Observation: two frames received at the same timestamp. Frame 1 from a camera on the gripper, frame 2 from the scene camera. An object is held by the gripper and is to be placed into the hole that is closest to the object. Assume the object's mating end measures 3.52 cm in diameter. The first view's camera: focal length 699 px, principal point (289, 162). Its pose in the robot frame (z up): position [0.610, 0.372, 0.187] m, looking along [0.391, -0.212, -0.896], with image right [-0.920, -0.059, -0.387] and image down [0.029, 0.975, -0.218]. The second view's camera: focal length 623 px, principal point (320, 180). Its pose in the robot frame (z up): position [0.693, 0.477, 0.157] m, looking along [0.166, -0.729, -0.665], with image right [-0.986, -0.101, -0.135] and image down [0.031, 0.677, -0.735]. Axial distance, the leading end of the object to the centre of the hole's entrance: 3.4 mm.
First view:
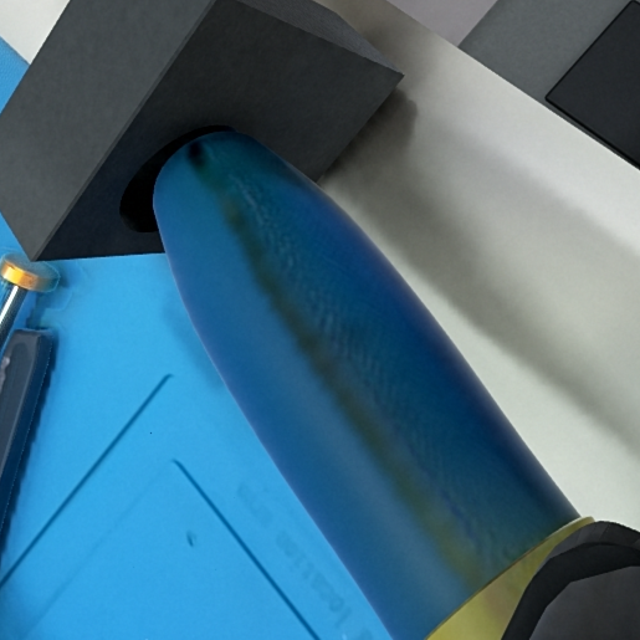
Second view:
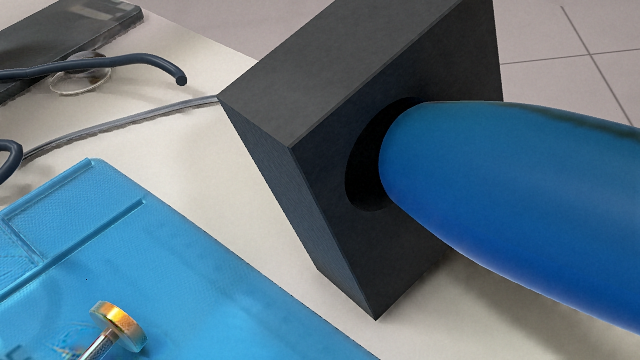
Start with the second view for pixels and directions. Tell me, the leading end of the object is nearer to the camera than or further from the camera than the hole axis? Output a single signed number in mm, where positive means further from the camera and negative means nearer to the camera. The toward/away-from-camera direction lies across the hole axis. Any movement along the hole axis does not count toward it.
3.2

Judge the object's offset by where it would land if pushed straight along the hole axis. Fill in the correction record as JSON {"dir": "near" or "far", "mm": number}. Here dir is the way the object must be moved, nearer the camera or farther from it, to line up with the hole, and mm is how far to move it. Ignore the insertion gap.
{"dir": "near", "mm": 3.2}

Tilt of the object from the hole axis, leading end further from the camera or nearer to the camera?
Further

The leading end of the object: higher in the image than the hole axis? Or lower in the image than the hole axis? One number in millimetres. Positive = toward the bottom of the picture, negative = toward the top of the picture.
-3.9

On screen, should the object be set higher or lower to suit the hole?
lower

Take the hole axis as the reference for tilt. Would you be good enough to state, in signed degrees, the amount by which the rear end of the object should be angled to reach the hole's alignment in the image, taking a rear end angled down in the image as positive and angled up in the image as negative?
+8°

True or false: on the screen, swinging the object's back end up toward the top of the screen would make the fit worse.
True
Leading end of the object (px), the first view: (206, 175)
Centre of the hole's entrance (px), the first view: (185, 180)
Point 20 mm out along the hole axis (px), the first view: (231, 238)
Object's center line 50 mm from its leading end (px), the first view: (313, 329)
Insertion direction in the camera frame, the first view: [-0.61, -0.67, 0.43]
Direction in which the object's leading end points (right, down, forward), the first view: [-0.50, -0.60, 0.62]
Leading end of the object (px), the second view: (413, 153)
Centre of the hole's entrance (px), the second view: (392, 156)
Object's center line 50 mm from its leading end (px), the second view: (570, 207)
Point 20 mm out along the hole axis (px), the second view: (445, 189)
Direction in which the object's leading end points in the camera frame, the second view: [-0.58, -0.27, 0.77]
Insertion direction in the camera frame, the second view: [-0.63, -0.46, 0.63]
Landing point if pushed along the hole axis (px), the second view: (405, 147)
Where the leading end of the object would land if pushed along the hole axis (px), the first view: (198, 166)
